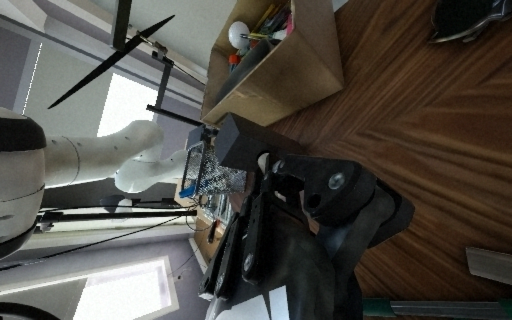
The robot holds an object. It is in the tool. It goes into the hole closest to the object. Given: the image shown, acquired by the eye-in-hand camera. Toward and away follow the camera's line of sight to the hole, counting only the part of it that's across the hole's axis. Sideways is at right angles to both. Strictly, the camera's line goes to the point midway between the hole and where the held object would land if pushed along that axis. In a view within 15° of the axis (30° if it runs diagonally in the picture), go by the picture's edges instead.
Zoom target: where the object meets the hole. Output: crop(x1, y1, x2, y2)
crop(210, 100, 310, 200)
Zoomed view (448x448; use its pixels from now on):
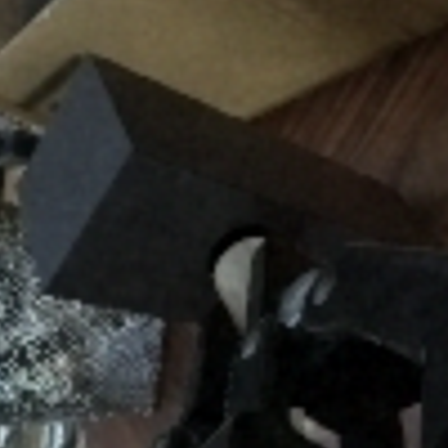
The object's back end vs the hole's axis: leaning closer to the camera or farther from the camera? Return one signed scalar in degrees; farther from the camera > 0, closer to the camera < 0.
4.0
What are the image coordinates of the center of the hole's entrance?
(241, 253)
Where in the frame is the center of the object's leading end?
(243, 261)
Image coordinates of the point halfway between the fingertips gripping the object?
(273, 301)
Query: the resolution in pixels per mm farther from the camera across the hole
2.6
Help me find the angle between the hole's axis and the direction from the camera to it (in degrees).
49.8
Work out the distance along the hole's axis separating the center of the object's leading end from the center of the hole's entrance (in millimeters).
3.2
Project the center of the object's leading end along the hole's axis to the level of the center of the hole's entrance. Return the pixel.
(239, 252)
